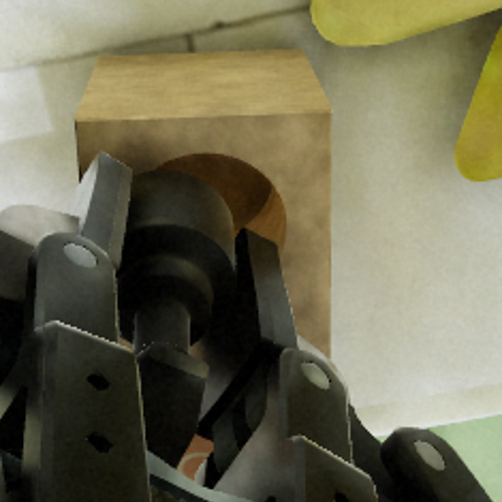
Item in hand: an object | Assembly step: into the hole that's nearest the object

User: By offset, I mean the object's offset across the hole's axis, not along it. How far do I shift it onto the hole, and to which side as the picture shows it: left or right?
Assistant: 8.0 mm to the right
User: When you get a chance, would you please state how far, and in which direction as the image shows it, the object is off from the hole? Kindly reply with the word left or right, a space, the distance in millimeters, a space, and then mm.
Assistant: left 8.0 mm
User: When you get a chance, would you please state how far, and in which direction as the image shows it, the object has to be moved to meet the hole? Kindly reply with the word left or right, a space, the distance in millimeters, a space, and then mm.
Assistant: right 8.0 mm
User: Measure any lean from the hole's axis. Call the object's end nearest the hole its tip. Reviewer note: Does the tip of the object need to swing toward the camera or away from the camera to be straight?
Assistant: The tip needs to swing 3° away from the camera.
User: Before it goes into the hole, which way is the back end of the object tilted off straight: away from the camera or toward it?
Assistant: The back end is tilted 3° away from the camera.
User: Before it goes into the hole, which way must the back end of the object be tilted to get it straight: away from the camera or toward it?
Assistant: The back end must be tilted 3° toward the camera.
